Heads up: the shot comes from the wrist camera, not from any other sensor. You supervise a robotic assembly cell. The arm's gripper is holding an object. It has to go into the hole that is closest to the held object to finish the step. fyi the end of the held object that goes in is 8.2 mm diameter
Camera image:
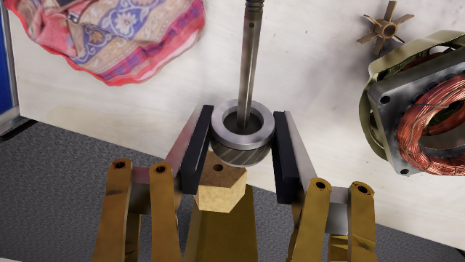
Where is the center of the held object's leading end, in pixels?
[238, 164]

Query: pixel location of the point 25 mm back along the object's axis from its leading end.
[240, 146]

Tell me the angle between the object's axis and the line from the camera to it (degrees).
34

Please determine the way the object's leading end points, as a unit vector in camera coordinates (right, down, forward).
[-0.04, 0.66, 0.75]

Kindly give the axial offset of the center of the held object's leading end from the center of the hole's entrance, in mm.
4

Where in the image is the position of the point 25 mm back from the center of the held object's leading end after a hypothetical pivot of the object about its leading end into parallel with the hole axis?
[240, 140]

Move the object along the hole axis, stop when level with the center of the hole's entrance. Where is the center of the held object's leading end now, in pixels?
[238, 168]

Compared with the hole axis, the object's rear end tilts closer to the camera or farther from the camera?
Closer

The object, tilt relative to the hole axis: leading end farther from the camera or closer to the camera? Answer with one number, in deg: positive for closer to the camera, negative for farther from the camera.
-15
